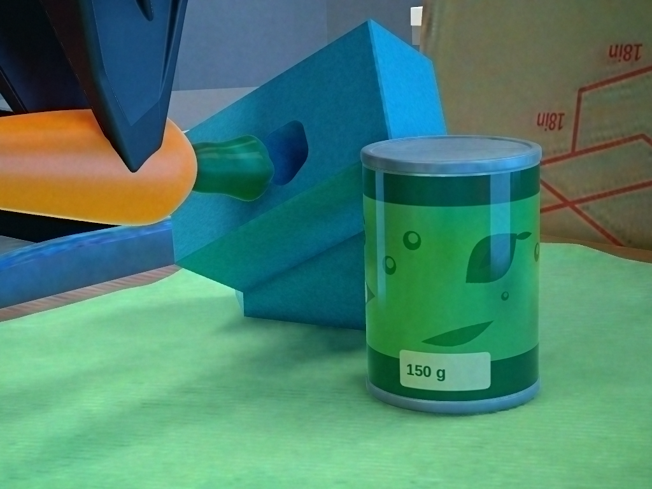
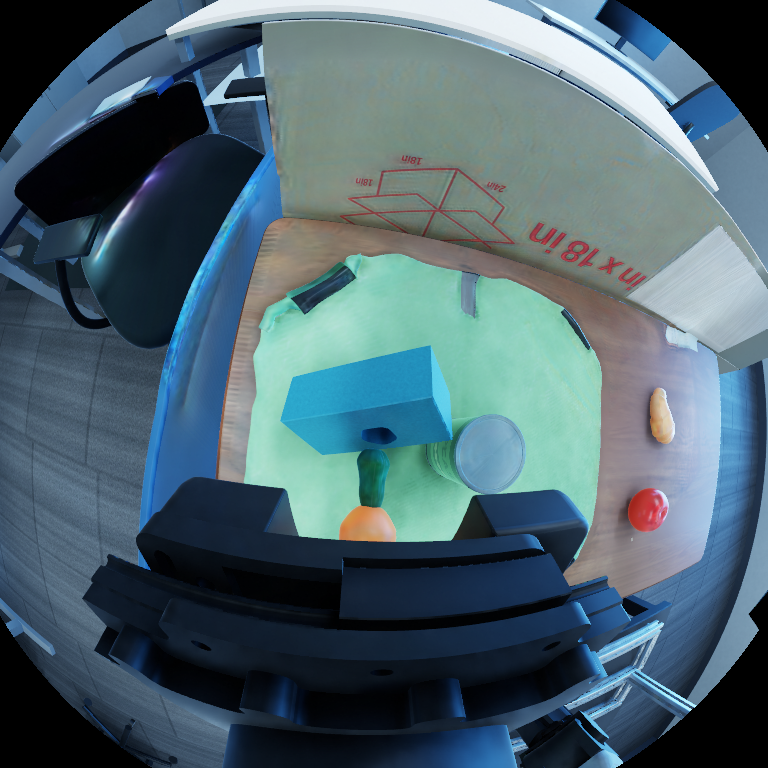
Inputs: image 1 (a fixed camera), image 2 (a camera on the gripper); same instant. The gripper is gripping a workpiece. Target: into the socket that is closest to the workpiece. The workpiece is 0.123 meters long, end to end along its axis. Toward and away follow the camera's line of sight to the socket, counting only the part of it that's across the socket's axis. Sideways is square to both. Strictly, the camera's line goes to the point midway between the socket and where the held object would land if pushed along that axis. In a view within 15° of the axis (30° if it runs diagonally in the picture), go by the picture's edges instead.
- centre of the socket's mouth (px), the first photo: (283, 153)
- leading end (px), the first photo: (261, 169)
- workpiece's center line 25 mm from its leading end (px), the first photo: (195, 166)
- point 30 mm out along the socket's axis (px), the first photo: (208, 113)
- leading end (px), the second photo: (373, 449)
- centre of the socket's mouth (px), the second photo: (378, 436)
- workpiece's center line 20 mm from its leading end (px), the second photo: (371, 487)
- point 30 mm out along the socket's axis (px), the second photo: (374, 491)
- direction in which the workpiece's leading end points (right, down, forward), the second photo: [0.06, -0.95, 0.32]
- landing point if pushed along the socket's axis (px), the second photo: (374, 441)
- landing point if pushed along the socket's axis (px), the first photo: (273, 175)

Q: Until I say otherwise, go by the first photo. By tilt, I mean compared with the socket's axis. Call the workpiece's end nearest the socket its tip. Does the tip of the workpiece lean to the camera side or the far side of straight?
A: It leans to the far side, by 8°.

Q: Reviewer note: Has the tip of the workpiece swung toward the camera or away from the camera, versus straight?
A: The tip has swung 8° away from the camera.

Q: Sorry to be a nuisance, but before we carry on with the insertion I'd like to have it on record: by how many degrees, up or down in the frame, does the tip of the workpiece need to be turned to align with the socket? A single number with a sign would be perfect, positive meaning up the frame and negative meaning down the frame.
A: -17°

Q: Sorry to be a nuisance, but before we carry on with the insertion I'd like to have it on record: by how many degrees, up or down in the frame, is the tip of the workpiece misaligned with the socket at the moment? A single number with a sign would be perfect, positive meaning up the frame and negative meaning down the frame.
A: +17°

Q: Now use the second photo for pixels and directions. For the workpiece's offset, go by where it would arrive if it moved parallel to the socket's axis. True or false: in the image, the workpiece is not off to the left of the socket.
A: False
